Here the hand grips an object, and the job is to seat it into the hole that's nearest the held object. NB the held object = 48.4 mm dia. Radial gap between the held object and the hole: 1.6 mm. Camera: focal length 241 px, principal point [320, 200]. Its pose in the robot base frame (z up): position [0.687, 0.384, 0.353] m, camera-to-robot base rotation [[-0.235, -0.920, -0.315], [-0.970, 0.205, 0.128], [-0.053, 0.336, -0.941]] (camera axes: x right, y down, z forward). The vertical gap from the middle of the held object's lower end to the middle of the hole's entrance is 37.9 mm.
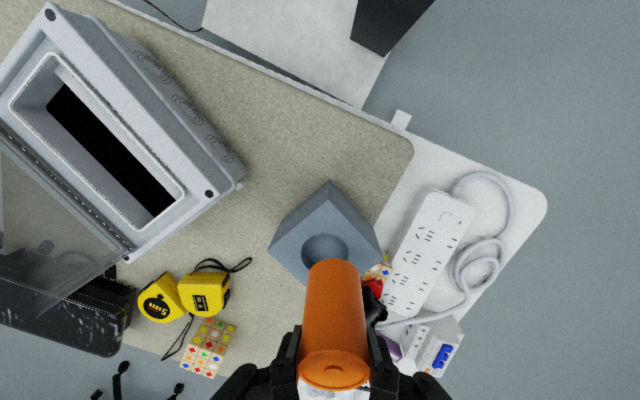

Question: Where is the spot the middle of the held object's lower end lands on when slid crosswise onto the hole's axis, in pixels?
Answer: [323, 277]

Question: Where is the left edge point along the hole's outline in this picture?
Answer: [300, 254]

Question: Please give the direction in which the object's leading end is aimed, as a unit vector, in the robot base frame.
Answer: [0.15, -0.04, -0.99]

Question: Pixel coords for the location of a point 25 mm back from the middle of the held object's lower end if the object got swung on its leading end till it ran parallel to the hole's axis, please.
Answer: [333, 296]

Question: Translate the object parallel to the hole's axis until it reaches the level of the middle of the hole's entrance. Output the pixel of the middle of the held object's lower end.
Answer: [333, 255]

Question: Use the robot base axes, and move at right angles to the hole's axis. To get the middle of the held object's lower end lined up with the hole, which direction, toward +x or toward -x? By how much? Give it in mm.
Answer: 2 mm +x

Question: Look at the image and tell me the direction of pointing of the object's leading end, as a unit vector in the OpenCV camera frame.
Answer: [0.05, -0.48, 0.88]

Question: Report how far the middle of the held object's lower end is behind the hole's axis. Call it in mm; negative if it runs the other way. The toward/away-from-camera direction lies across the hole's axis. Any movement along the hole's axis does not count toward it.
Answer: 0

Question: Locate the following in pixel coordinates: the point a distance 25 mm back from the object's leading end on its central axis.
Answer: [333, 299]

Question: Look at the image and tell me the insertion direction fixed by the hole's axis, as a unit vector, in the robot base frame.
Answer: [0.00, 0.00, -1.00]

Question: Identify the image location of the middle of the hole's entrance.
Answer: [324, 255]

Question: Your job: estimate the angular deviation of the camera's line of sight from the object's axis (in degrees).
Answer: 46.5

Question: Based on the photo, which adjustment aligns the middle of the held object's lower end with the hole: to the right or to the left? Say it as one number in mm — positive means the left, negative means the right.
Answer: 10

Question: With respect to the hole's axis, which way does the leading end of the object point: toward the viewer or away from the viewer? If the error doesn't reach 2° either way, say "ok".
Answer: toward

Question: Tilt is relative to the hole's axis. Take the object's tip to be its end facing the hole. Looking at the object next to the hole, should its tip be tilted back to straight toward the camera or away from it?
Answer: Its tip should be tilted back away from the camera.

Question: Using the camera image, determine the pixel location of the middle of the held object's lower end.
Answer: [333, 277]

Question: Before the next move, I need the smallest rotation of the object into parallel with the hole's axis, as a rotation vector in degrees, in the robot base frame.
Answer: [2, 9, 0]
